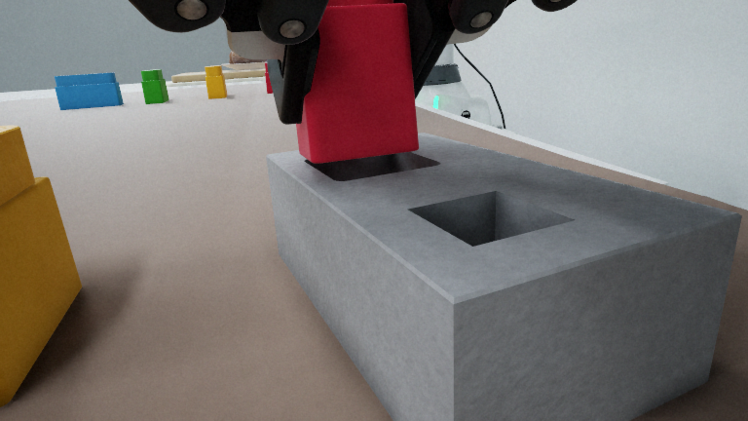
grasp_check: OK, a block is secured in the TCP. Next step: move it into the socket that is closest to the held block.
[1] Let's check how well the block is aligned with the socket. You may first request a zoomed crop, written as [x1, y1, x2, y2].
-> [190, 0, 530, 340]
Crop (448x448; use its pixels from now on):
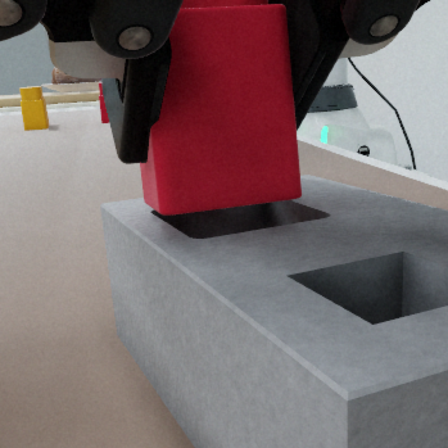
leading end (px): (218,200)
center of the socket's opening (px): (236,213)
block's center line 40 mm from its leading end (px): (199,13)
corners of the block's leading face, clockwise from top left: (143,203), (262,188), (306,198), (162,216)
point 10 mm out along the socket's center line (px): (234,169)
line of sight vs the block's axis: 84°
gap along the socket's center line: 3 mm
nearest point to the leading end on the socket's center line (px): (235,198)
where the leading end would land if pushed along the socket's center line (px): (219,215)

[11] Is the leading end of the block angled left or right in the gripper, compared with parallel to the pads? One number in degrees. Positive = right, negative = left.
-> 0

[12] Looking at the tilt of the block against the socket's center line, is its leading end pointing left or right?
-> right

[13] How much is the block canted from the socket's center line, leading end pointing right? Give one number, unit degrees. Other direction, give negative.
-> 2

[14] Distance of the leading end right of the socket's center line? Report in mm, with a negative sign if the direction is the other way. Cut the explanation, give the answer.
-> -4

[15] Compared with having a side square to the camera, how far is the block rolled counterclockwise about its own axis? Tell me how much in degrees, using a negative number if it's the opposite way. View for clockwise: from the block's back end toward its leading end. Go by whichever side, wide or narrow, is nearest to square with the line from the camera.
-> 13

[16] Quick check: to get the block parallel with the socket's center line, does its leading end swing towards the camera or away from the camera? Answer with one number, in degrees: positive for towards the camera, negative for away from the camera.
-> -5

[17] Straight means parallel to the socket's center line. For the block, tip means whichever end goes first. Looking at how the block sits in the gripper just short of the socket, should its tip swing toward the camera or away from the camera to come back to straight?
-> Its tip should swing 5° away from the camera.

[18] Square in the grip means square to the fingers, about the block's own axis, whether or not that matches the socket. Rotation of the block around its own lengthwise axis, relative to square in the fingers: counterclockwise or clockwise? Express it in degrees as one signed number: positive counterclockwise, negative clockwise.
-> -4

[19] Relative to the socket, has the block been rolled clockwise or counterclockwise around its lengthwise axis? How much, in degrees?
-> clockwise, 8°
